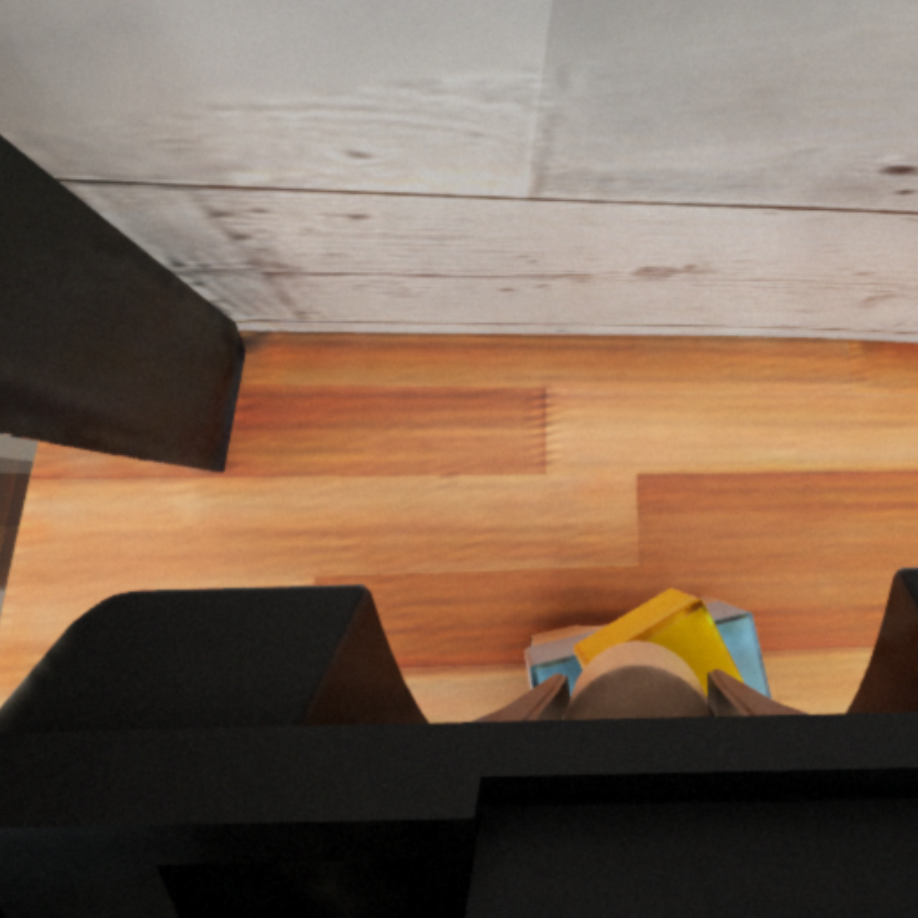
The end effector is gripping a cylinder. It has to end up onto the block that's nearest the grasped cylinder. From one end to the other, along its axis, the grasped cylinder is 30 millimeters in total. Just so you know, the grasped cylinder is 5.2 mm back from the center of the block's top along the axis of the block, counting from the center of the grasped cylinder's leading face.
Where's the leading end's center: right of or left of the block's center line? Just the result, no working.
left
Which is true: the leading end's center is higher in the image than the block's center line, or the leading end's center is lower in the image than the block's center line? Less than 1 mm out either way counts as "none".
lower
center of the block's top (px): (677, 696)
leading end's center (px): (638, 717)
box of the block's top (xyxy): [585, 597, 766, 803]
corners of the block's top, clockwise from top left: (585, 667), (702, 597), (766, 724), (649, 803)
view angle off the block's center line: 18°
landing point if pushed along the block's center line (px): (633, 711)
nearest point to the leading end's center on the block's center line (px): (683, 701)
